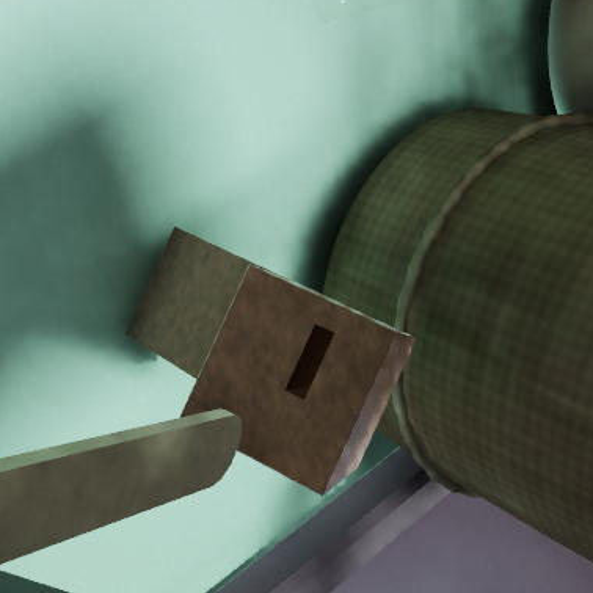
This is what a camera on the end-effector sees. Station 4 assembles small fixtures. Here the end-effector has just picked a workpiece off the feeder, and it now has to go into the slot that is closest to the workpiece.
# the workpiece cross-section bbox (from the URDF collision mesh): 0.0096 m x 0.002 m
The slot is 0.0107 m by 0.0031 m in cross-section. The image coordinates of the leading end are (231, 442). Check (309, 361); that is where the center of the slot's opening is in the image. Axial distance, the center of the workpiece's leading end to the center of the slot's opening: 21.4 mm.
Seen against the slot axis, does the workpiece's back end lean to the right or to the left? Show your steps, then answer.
Leading end at (231, 442)
50 mm back along its center line: (14, 507)
If it were straight, that would be at (110, 480)
The difference has a component of 99.4 px to the left
At about 10.49 px/mm, that's 99.4 / 10.49 = 9.5 mm
Its back end leans asin(9.5 / 50) = 11° that way, so its leading end points to the right
=> Left
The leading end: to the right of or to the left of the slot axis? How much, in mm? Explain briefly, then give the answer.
Leading end at (231, 442), slot at (309, 361)
Gap along the axis ≈ 21.4 mm
Pushed straight in, it lands at (263, 433)
Its miss has a component of 48.7 px to the left
Scale that way ≈ 6.8 px/mm
Offset = 48.7 / 6.8 = 7.2 mm
=> Left, 7.2 mm
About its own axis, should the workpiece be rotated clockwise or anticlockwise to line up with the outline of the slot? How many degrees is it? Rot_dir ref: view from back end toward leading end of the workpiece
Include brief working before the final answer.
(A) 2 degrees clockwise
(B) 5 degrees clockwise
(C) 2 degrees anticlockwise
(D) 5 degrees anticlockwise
Across its leading end, its midline runs from (224, 466) to (239, 419)
Matched to the slot, that would run from (222, 465) to (241, 420)
So it's rolled about 5° anticlockwise
=> B
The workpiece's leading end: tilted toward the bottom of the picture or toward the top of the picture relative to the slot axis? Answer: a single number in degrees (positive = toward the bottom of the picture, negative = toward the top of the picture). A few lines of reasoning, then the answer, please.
Leading end at (231, 442)
50 mm back along its center line: (14, 507)
If it were straight, that would be at (110, 480)
The difference has a component of 32.0 px toward the bottom of the picture
At about 11.57 px/mm, that's 32.0 / 11.57 = 2.8 mm
Its back end leans asin(2.8 / 50) = 3° that way, so its leading end points toward the top of the picture
=> -3
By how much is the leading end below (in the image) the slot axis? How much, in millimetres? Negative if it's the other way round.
+10.4
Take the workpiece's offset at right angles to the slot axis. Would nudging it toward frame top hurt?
No
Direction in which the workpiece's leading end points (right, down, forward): [0.50, 0.09, 0.86]
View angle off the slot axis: 8 degrees
